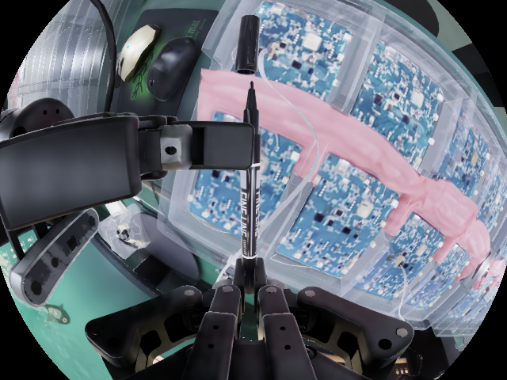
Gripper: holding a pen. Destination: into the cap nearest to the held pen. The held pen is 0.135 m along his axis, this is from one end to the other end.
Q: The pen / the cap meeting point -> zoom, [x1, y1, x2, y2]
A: [190, 50, 290, 150]
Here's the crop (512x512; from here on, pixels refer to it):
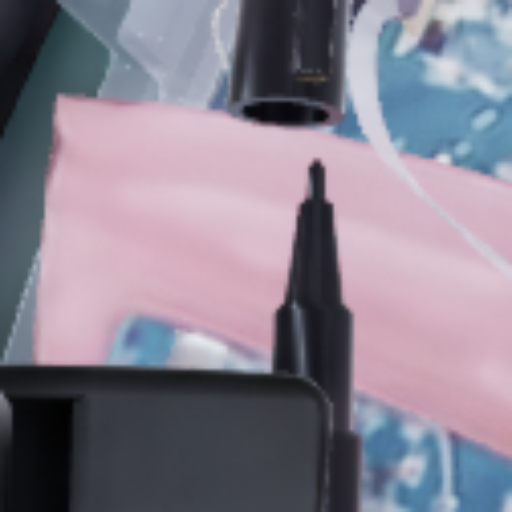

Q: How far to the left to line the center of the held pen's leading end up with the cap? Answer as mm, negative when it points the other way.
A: 3.2

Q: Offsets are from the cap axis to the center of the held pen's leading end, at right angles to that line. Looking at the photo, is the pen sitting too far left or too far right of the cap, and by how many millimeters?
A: Too far right, 3.2 mm

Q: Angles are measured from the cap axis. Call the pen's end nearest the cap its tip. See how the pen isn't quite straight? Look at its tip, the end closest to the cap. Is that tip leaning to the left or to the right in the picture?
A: Left

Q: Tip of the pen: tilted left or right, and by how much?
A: Left by 3°
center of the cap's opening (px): x=285, y=113
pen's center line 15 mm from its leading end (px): x=313, y=313
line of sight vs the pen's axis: 76°
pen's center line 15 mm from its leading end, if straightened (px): x=305, y=313
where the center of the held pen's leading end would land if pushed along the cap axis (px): x=320, y=115
